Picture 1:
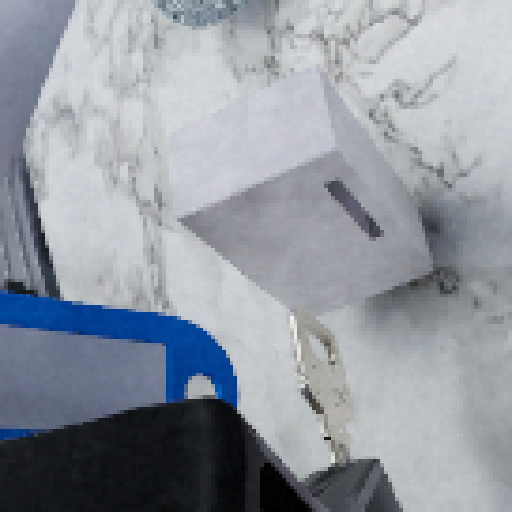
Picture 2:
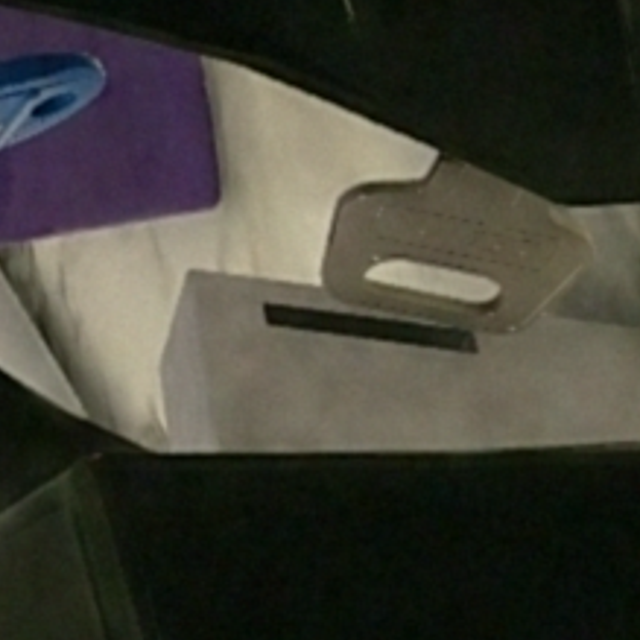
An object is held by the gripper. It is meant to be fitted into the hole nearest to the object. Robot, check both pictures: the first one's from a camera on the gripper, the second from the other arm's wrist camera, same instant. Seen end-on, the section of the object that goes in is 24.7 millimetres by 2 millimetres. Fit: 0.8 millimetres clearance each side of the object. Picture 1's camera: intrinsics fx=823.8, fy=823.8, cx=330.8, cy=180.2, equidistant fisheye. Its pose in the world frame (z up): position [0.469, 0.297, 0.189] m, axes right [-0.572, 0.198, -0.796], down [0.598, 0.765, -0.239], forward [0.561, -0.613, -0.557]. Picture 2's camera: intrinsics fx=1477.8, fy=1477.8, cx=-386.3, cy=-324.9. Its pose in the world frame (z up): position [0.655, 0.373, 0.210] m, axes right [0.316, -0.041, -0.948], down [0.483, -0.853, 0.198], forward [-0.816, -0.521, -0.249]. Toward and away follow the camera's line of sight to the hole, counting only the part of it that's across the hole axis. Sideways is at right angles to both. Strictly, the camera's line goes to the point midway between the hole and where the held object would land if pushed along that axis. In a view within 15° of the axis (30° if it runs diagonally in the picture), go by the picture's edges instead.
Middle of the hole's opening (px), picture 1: (356, 211)
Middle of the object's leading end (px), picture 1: (311, 319)
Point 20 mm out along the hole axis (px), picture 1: (375, 290)
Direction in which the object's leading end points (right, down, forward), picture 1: [-0.20, -0.82, 0.53]
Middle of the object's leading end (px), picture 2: (414, 312)
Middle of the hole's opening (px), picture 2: (368, 327)
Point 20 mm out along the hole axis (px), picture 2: (408, 231)
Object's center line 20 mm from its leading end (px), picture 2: (478, 205)
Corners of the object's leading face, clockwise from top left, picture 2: (317, 284), (508, 325), (513, 341), (320, 299)
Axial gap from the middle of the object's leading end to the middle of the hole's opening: 23 mm
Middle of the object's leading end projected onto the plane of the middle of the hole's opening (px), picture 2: (365, 421)
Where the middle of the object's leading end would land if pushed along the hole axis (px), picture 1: (294, 227)

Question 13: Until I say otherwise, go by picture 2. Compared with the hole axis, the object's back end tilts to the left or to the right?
Right

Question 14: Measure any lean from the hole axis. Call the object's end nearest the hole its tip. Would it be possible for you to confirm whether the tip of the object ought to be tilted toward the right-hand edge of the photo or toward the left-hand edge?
It ought to be tilted toward the right-hand edge.

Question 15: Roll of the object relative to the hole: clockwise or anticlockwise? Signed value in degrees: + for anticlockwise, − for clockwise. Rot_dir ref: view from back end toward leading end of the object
-2.7

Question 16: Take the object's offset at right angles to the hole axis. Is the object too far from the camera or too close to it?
Too close to the camera, by 13 mm.

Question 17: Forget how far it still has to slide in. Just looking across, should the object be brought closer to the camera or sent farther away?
farther away
